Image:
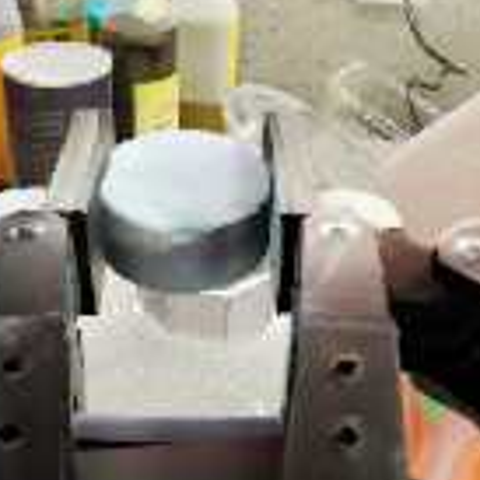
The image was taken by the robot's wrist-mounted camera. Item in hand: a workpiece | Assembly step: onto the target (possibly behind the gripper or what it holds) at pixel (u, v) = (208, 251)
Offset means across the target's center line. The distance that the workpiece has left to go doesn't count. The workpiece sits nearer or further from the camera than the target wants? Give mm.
Further, 2 mm.

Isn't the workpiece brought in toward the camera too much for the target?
No

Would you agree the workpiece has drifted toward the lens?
No

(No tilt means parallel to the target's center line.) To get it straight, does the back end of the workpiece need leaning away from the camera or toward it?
Away from the camera

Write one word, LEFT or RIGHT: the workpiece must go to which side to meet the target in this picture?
RIGHT
